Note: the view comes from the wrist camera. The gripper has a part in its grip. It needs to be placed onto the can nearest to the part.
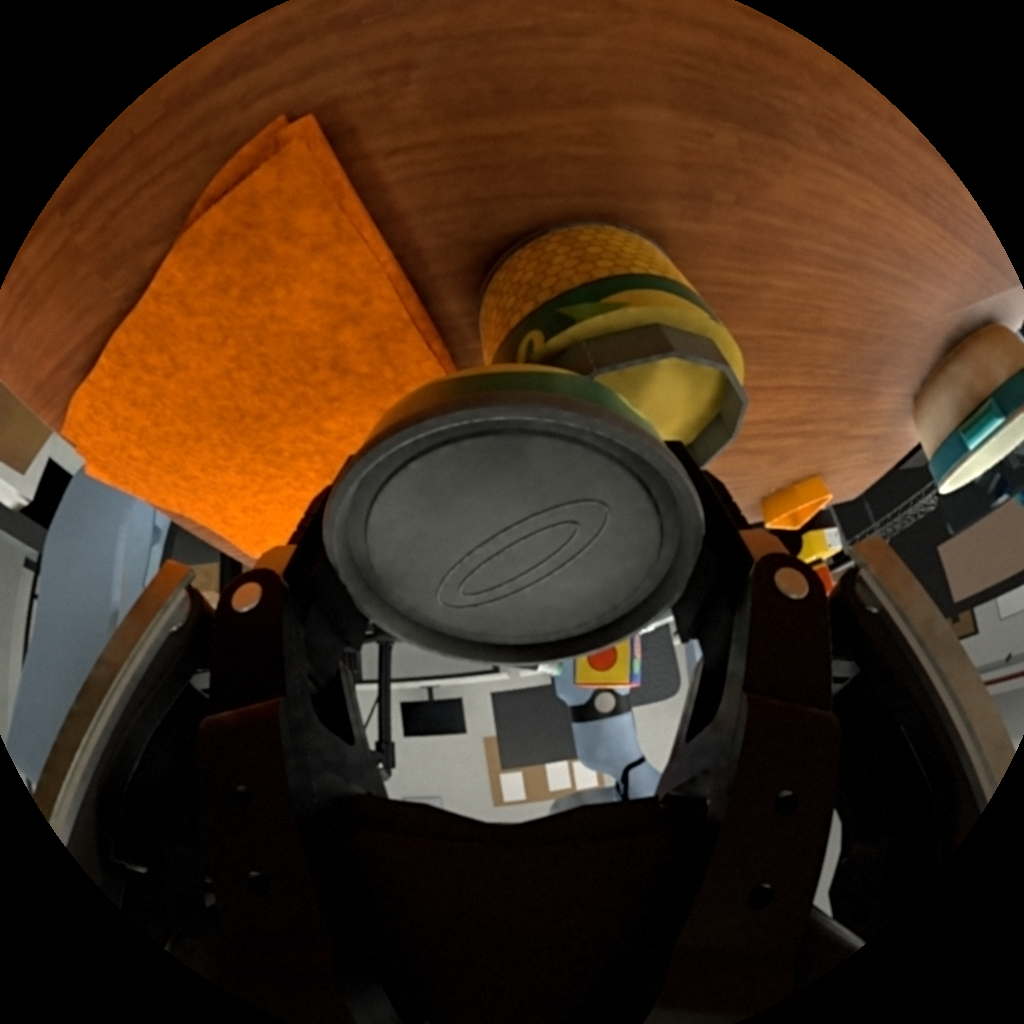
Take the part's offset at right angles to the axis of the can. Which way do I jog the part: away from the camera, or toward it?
away
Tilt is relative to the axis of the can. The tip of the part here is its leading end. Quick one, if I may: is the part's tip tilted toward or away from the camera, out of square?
Away
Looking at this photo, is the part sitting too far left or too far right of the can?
It's sitting too far left.
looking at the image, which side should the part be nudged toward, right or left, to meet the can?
right
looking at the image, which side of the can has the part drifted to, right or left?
left
